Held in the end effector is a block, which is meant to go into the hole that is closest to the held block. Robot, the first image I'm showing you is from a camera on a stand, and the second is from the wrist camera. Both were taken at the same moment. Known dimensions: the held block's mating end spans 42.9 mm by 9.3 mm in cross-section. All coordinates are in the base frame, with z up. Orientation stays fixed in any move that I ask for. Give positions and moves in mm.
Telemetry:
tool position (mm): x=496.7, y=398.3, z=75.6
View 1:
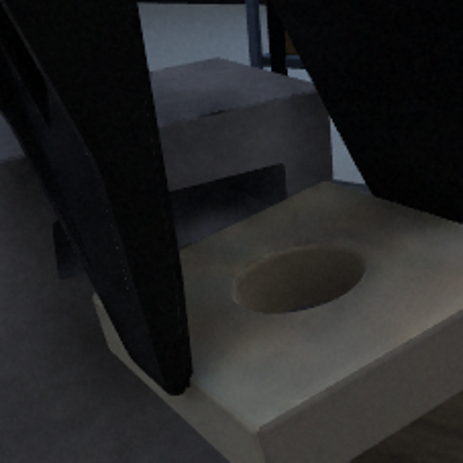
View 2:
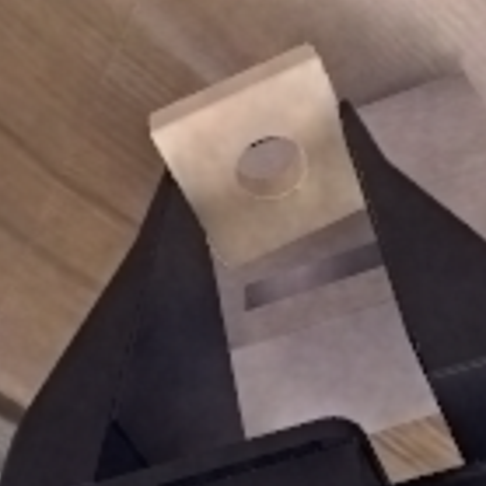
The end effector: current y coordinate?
398.3 mm
